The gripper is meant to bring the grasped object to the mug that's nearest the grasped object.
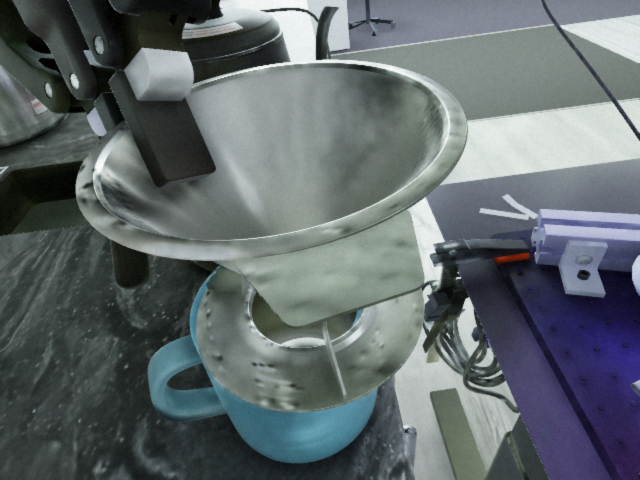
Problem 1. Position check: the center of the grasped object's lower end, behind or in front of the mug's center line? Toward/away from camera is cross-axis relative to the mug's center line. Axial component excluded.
in front

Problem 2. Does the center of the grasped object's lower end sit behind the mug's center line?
no

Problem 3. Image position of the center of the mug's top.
(279, 296)

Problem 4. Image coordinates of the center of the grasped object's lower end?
(308, 301)

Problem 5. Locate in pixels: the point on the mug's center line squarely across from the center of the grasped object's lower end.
(278, 294)

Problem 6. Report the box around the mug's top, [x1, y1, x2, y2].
[189, 237, 369, 380]

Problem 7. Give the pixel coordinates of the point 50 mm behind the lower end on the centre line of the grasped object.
(288, 210)

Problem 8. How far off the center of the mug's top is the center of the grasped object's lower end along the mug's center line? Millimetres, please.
2 mm

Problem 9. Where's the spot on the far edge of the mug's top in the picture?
(268, 240)

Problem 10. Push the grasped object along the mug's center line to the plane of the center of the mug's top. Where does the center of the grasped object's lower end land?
(308, 303)
